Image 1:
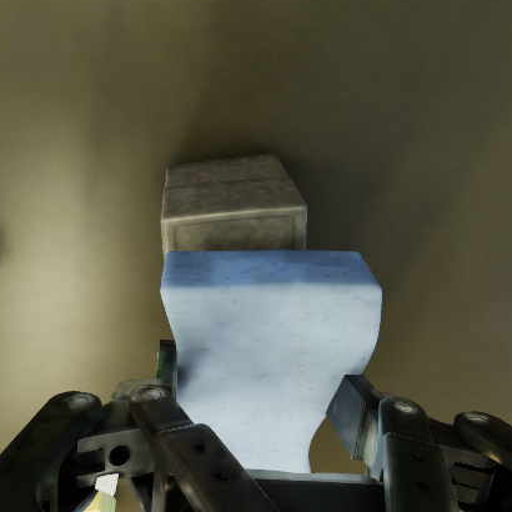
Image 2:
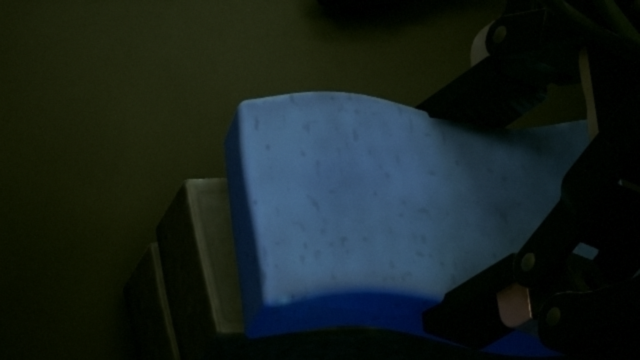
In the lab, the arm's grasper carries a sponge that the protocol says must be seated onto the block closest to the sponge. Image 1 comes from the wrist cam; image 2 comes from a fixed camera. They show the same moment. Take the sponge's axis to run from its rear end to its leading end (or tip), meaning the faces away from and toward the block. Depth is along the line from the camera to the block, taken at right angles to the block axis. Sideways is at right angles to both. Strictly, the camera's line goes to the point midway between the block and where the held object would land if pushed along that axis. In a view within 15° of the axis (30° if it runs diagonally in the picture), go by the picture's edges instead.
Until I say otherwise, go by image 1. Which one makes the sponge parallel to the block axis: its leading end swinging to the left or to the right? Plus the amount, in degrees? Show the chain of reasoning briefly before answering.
Leading end at (246, 359)
20 mm back along its center line: (252, 401)
If it were straight, that would be at (253, 399)
The difference has a component of 1.6 px to the left
At about 2.76 px/mm, that's 1.6 / 2.76 = 0.6 mm
Its rear end leans asin(0.6 / 20) = 2° that way, so its leading end points to the right
Answer: left, 2°
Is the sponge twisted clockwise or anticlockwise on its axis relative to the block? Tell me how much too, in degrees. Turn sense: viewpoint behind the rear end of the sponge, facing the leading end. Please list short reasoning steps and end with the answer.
Across its leading end, its midline runs from (162, 355) to (329, 363)
Matched to the block, that would run from (163, 364) to (331, 354)
So it's rolled about 9° clockwise
Answer: clockwise, 9°
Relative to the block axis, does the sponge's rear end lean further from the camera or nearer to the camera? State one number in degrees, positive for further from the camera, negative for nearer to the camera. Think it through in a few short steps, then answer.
Leading end at (246, 359)
20 mm back along its center line: (252, 401)
If it were straight, that would be at (253, 399)
The difference has a component of 2.5 px further from the camera
At about 1.81 px/mm, that's 2.5 / 1.81 = 1.4 mm
Its rear end leans asin(1.4 / 20) = 4° that way, so its leading end points nearer to the camera
Answer: 4
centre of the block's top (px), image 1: (238, 347)
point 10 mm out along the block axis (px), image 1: (241, 365)
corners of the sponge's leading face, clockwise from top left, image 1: (168, 239), (375, 251), (298, 438), (159, 433)
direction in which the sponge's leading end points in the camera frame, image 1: [0.00, -0.62, 0.79]
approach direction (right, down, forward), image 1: [-0.01, -0.56, 0.83]
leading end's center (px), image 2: (422, 245)
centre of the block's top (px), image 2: (409, 250)
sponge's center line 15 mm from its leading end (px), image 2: (438, 218)
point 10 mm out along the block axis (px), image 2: (422, 233)
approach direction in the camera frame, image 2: [-0.33, 0.50, 0.80]
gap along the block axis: 7.2 mm
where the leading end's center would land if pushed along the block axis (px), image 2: (412, 258)
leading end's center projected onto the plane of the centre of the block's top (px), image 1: (244, 346)
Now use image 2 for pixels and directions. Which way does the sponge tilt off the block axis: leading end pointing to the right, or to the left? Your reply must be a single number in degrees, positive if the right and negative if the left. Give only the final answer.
4
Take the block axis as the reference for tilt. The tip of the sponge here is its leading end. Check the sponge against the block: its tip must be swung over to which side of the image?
Left
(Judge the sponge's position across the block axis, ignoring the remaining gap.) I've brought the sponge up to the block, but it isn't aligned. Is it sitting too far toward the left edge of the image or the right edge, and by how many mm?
The right edge, 2.1 mm
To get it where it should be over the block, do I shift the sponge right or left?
left
